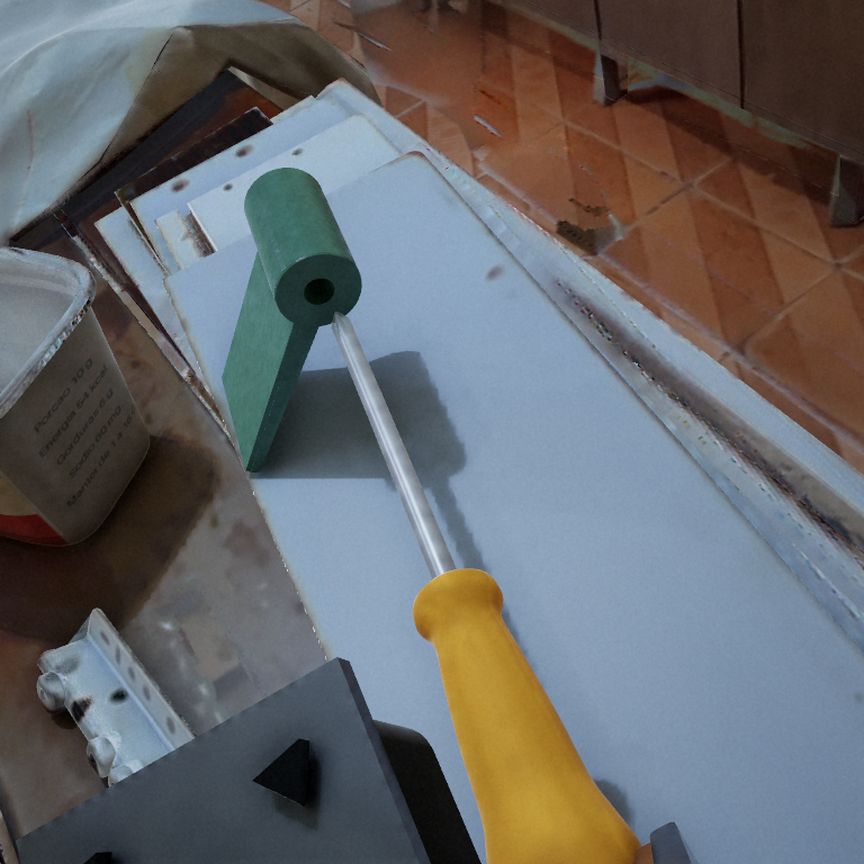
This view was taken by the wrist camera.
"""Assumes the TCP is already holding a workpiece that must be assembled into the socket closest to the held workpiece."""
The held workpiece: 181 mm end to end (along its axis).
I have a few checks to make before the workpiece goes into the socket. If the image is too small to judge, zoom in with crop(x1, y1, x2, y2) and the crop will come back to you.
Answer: crop(260, 240, 430, 410)
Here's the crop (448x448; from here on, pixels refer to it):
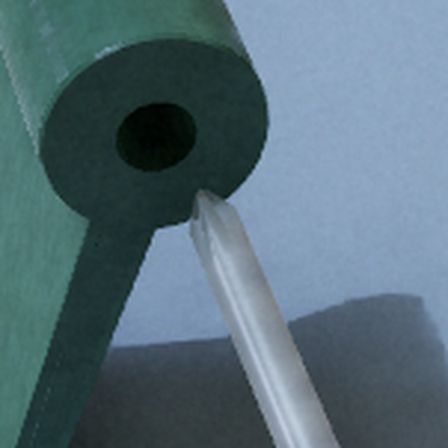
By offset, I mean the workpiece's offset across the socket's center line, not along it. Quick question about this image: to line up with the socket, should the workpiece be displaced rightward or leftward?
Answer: It should be displaced leftward.
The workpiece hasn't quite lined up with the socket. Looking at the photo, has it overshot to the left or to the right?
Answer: It has overshot to the right.
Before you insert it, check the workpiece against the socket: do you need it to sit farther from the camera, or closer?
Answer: Closer
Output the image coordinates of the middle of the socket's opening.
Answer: (156, 137)
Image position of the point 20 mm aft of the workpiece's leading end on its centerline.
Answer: (255, 323)
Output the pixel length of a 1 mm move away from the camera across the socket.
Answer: 8.7
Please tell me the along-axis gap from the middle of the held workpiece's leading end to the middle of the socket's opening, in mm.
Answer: 3.5
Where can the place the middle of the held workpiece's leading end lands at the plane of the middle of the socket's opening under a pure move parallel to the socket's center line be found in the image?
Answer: (191, 168)
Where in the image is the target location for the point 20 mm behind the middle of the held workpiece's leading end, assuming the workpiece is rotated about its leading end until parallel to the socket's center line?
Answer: (255, 326)
